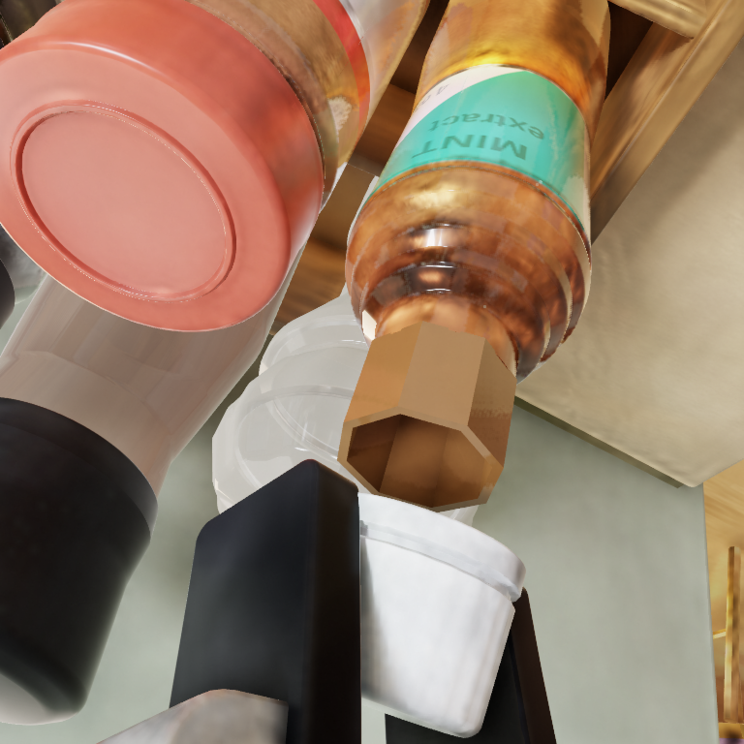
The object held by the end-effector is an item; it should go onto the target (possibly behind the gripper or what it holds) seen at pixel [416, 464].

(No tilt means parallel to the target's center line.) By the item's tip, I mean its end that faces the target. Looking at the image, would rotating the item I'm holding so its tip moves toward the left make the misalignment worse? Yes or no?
No
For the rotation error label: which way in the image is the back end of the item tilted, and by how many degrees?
Left, 3°
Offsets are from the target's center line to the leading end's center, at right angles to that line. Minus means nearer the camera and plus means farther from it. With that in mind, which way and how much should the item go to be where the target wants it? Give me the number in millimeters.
+1.7 mm
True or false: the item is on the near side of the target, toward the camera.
True
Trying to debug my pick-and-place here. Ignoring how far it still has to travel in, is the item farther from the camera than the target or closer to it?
Closer
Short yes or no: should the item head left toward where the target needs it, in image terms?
Yes
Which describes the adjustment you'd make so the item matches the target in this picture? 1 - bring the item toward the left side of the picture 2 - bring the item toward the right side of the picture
1
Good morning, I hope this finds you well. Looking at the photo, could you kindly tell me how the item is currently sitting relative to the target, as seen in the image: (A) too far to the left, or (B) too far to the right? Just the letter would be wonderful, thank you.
B
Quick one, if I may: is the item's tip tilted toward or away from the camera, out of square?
Toward
